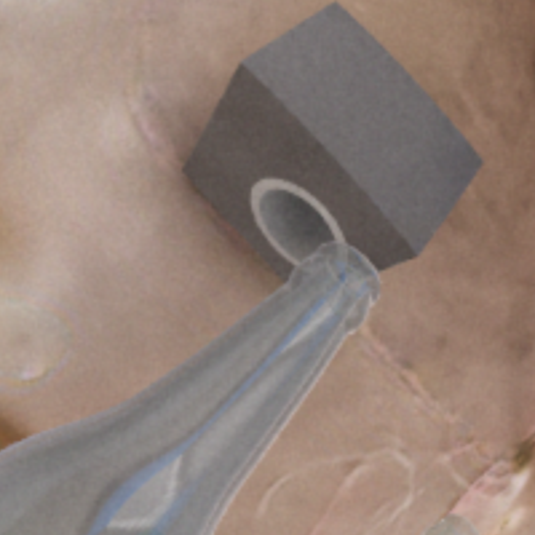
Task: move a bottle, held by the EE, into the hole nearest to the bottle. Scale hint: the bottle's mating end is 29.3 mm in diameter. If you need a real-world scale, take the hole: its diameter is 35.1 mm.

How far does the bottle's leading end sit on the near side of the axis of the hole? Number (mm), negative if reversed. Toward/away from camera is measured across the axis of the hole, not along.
+5.8
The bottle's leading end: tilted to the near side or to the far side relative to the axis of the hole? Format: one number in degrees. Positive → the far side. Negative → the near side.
0
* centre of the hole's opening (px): (297, 229)
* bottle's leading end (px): (351, 270)
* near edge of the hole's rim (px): (313, 207)
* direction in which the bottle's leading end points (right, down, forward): [0.72, -0.63, 0.29]
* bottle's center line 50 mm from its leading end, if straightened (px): (256, 375)
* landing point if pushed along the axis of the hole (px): (351, 270)
